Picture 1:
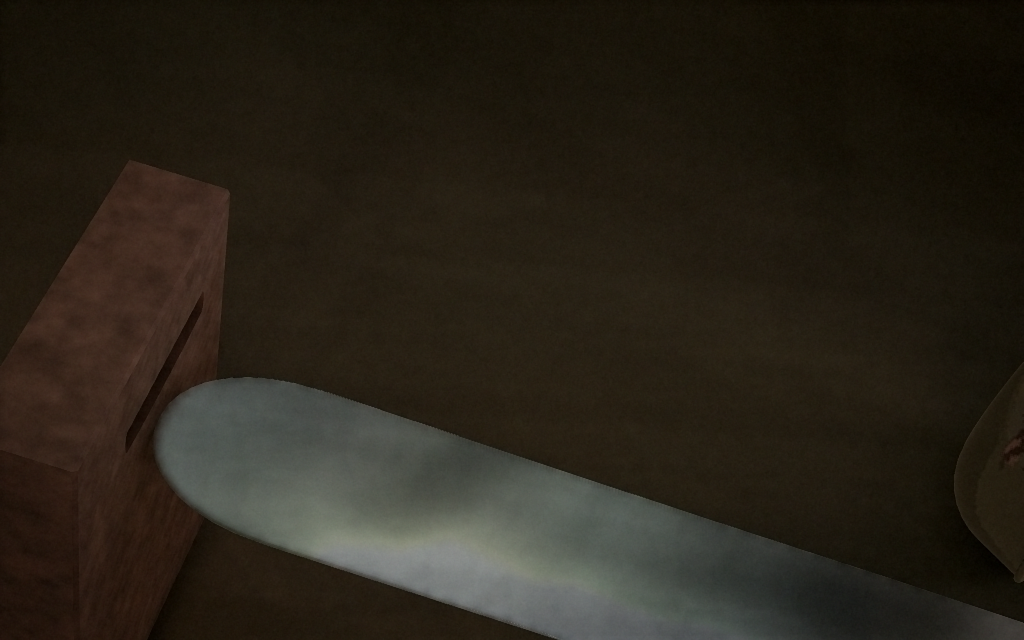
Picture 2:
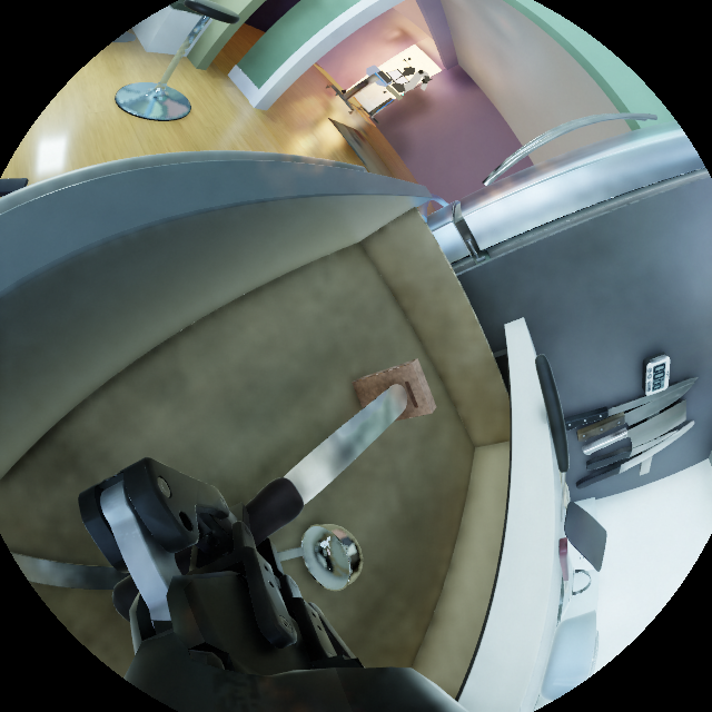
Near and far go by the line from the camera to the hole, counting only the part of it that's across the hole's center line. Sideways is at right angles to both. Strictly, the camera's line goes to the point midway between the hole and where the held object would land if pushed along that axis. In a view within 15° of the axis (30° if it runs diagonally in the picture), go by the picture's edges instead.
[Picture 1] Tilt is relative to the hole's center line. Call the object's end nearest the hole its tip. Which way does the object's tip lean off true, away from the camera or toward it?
Toward
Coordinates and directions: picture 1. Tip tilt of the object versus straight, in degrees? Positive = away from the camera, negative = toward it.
-6°
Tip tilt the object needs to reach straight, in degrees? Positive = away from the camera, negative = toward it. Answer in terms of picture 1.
+6°
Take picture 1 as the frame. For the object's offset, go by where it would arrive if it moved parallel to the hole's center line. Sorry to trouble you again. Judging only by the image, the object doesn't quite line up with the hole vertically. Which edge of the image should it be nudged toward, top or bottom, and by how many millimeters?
Top, 7 mm
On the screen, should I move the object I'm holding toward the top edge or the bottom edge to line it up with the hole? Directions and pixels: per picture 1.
top
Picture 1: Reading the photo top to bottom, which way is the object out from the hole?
Toward the bottom
